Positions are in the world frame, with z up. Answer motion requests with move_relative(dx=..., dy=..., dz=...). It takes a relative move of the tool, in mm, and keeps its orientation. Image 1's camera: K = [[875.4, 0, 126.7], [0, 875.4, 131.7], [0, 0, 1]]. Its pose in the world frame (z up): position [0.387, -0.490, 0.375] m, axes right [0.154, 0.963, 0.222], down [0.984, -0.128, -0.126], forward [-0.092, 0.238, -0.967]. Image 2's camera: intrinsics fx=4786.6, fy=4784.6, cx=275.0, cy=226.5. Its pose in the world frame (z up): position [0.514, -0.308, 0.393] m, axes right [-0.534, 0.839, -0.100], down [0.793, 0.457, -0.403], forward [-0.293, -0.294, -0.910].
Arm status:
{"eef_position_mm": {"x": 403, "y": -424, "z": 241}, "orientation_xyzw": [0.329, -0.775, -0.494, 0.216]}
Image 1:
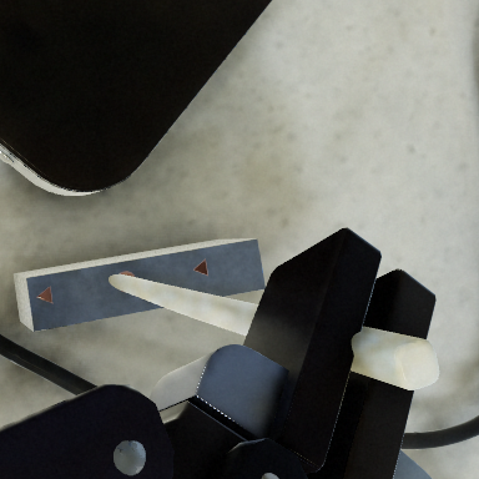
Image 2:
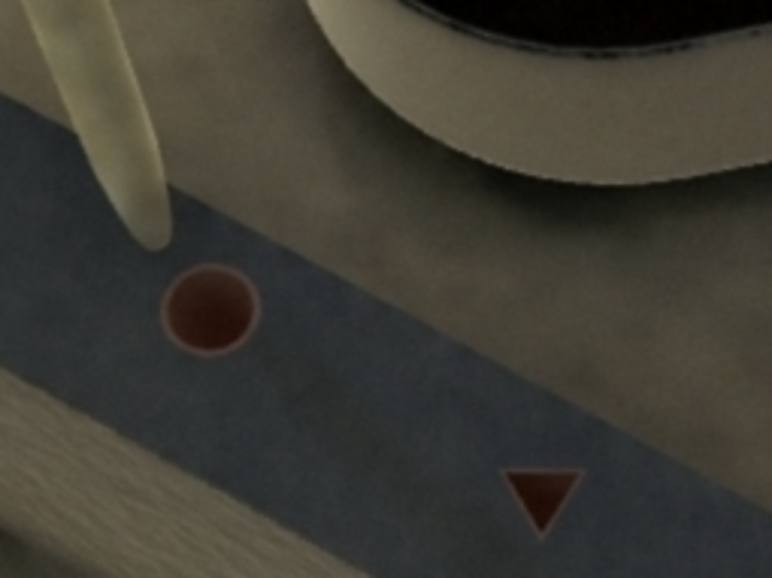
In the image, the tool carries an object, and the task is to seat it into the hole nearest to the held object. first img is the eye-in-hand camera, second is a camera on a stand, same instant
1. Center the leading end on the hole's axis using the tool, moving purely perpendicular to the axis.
move_relative(dx=2, dy=6, dz=0)
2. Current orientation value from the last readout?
[0.329, -0.775, -0.494, 0.216]
